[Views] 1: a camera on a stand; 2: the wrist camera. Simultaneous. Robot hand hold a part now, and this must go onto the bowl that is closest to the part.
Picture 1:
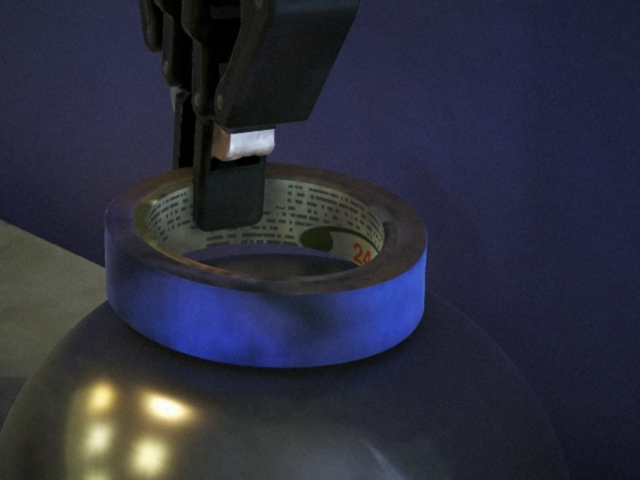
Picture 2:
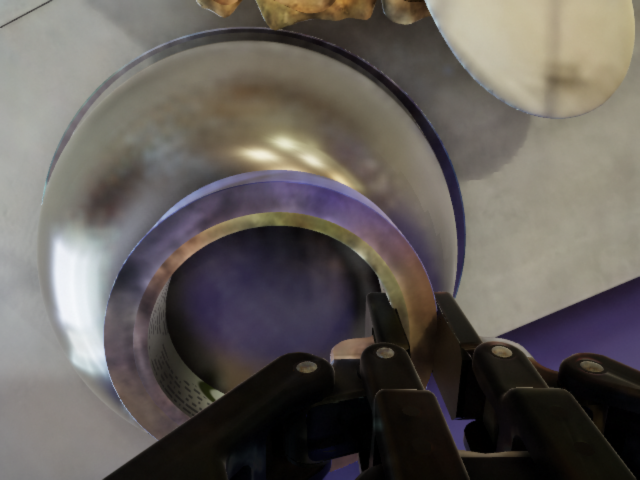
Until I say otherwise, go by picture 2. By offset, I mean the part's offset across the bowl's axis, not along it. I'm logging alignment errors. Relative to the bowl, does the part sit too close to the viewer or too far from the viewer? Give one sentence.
It sits too close to the viewer.
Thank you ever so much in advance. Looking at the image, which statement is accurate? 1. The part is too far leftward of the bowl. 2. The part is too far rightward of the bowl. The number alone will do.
2
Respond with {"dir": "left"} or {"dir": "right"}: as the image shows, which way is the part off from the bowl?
{"dir": "right"}
